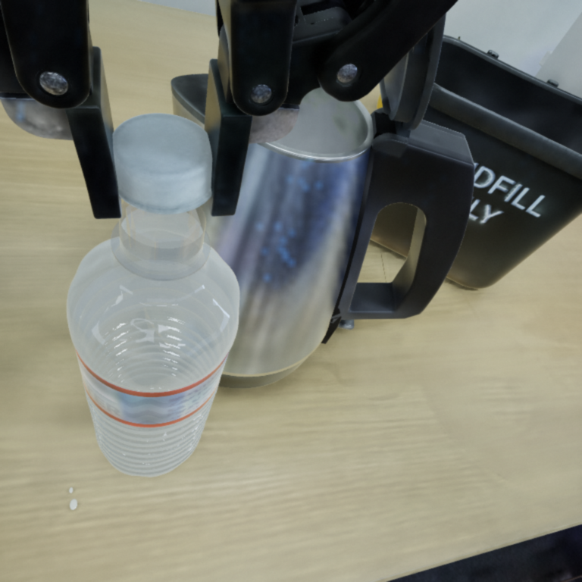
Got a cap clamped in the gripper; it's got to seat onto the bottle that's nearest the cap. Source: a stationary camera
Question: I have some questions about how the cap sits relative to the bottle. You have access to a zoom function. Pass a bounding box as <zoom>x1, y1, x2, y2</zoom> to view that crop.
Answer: <zoom>80, 110, 250, 280</zoom>
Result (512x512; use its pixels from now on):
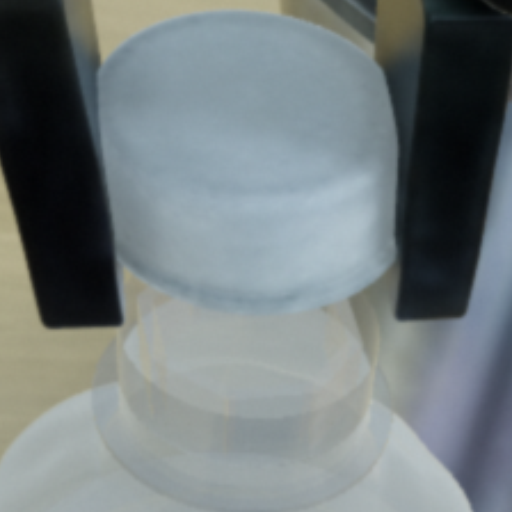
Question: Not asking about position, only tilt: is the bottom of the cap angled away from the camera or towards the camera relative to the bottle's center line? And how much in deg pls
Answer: Away, 3 deg
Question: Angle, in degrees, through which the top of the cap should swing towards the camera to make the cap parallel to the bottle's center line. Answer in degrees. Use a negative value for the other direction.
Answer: -3
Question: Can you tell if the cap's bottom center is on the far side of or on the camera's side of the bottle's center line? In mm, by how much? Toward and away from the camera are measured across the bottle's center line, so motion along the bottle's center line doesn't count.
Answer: Far side, 4.3 mm
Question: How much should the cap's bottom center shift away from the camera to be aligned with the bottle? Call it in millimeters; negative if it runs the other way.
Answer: -4.3
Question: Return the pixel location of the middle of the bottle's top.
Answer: (251, 320)
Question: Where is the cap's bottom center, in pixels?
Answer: (256, 204)
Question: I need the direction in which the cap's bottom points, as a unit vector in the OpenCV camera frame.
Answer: [-0.20, 0.55, 0.81]
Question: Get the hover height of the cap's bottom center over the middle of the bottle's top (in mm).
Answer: 11.1 mm
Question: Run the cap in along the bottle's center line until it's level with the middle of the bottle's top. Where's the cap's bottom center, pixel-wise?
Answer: (251, 289)
